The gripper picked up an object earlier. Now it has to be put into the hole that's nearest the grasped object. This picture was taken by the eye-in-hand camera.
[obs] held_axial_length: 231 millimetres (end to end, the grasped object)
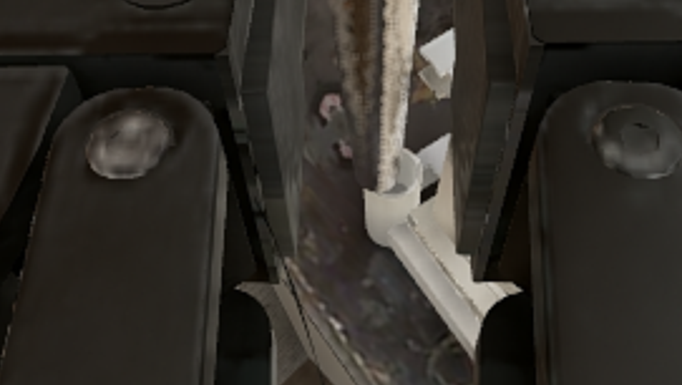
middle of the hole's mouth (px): (392, 172)
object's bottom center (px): (377, 170)
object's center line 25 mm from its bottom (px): (376, 153)
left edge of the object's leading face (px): (354, 170)
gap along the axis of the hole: 1.9 mm
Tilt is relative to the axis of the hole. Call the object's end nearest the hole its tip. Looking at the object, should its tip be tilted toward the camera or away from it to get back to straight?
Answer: toward
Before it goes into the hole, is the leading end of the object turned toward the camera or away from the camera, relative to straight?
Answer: away
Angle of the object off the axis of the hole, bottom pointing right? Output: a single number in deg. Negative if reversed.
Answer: -0.3
